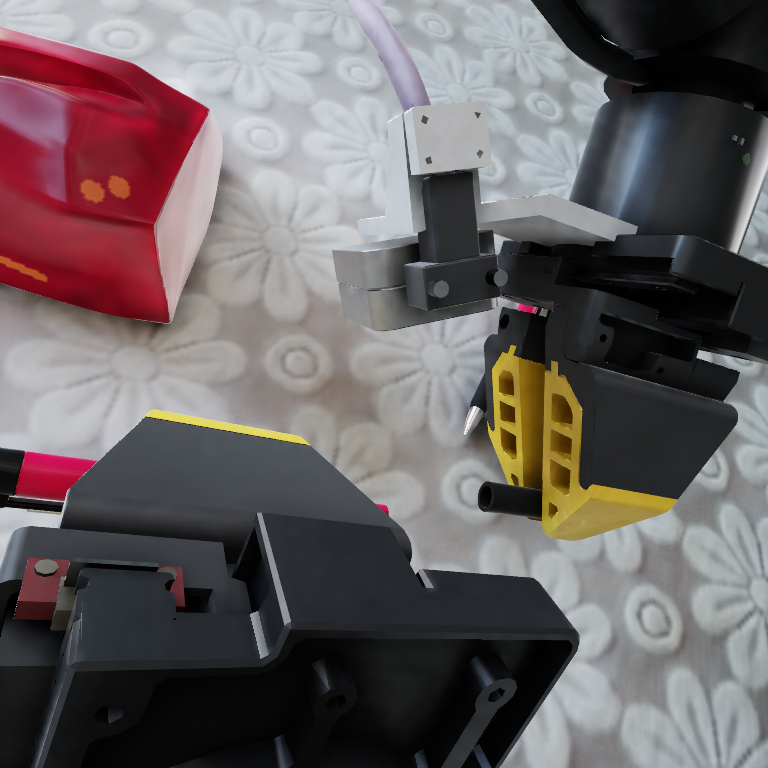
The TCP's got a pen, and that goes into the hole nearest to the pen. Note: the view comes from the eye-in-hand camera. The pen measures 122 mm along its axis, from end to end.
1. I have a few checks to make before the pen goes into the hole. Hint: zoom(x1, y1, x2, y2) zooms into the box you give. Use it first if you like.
zoom(370, 440, 540, 610)
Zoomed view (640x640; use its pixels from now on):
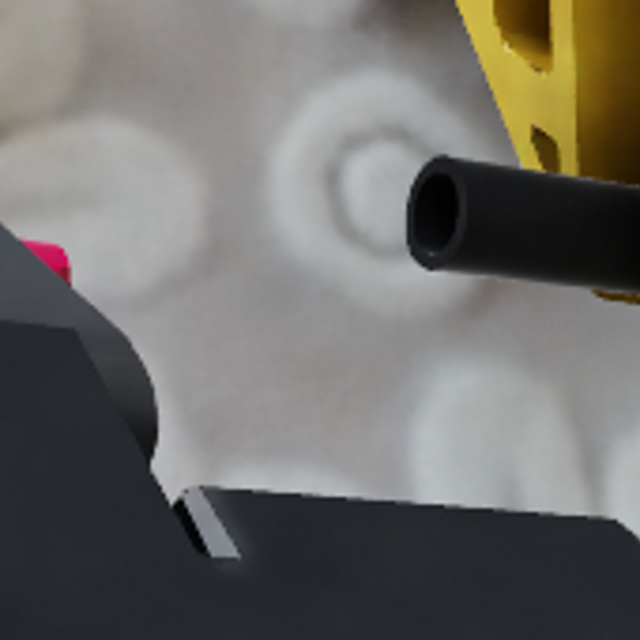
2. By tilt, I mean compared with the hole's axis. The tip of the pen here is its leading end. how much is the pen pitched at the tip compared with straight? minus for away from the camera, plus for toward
-8°
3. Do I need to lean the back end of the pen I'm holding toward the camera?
No.
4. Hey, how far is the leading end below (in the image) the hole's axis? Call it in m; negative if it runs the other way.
0.0107
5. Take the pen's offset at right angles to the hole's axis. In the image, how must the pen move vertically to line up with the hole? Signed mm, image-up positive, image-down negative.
+10.7 mm
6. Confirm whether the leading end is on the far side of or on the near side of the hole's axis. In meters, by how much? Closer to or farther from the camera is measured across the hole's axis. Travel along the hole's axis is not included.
0.0037 m to the near side
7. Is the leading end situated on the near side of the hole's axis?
Yes
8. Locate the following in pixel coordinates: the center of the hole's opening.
(435,212)
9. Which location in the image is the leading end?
(47,289)
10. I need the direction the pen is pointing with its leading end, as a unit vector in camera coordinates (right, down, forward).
[0.85, 0.21, 0.48]
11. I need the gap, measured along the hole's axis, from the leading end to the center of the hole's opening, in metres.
0.0389
